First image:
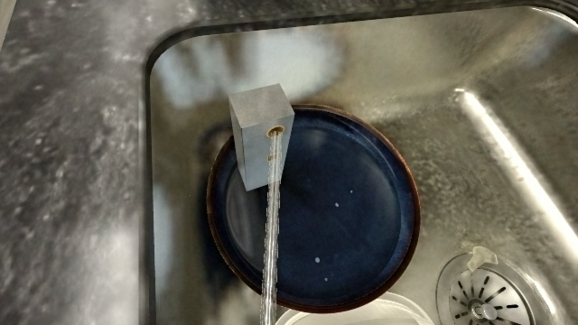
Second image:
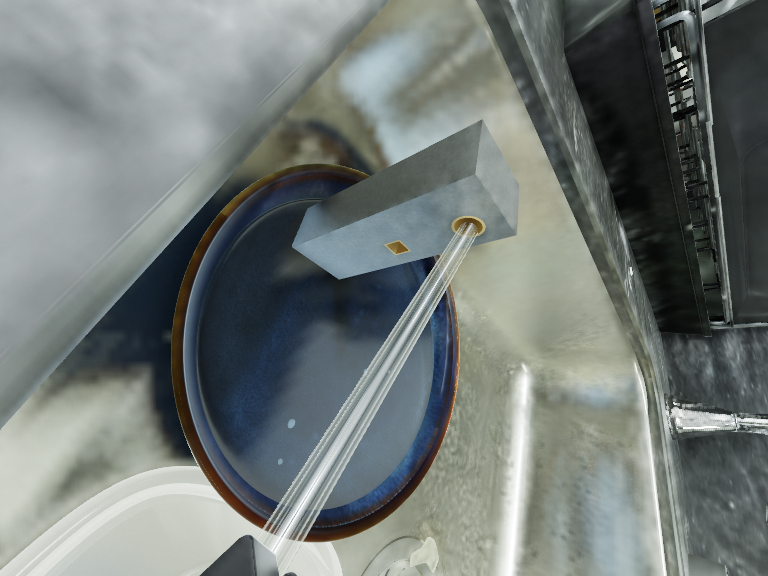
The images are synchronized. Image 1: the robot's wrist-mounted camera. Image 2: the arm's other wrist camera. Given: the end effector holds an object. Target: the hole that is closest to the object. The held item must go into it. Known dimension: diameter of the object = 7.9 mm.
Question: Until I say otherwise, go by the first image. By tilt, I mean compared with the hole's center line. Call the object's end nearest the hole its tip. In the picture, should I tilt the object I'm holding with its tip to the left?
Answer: Yes
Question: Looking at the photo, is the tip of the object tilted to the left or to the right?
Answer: To the right.
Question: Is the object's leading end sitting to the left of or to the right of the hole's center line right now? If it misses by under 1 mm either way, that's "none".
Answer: none
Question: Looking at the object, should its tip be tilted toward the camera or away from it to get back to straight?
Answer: toward
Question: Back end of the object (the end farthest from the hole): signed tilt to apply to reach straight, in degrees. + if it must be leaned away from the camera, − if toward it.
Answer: 6°
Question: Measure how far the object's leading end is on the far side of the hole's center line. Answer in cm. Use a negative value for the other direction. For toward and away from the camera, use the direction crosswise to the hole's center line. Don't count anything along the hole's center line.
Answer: -0.04
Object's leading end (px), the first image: (276, 133)
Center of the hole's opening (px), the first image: (275, 131)
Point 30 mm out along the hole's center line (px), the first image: (291, 166)
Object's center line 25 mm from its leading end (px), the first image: (275, 164)
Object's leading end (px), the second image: (468, 230)
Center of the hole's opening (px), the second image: (468, 227)
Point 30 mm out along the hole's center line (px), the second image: (460, 288)
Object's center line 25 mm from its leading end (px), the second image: (448, 263)
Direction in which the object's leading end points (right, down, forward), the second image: [0.47, -0.61, 0.64]
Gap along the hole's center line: 0.19 cm
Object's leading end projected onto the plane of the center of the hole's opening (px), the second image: (469, 226)
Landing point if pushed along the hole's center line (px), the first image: (275, 131)
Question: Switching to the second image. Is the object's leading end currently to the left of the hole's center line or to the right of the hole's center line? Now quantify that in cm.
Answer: 0.04 cm right
